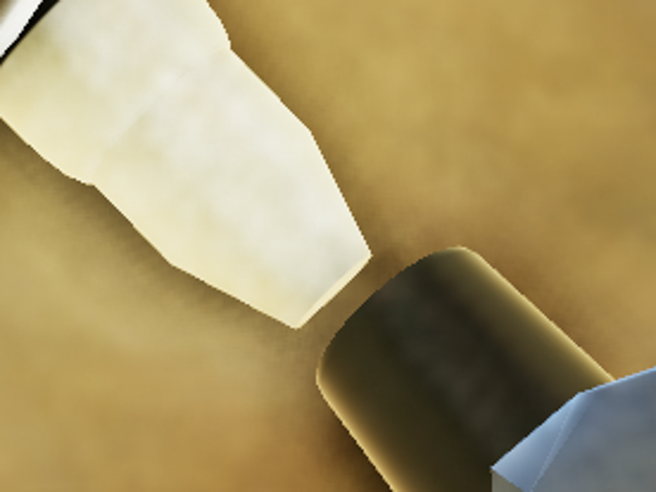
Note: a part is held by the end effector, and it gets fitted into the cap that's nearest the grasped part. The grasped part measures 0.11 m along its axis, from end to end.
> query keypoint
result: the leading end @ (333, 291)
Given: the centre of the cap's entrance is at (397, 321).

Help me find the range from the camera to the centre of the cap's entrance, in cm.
30.2 cm

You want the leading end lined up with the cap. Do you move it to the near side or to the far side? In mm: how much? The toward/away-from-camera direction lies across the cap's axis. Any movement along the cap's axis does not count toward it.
near side, 4.1 mm

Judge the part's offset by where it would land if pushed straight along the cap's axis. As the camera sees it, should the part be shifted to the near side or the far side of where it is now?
the near side

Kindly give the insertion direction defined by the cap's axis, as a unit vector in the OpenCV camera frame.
[0.64, 0.71, -0.29]

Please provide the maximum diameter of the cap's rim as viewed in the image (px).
199 px

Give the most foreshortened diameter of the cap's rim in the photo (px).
63 px

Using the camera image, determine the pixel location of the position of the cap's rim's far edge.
(417, 344)

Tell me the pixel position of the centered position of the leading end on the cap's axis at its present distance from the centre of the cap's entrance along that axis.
(341, 259)

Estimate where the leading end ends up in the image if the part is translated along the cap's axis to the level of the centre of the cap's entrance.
(388, 352)

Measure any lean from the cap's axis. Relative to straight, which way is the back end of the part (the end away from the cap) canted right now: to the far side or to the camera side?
Camera side

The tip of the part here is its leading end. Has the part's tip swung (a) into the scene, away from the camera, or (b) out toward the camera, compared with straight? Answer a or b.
a

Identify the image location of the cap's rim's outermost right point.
(471, 254)

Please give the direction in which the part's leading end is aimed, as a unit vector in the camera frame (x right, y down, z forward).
[0.70, 0.71, -0.04]

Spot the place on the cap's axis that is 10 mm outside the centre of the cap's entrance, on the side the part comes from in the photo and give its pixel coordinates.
(311, 226)
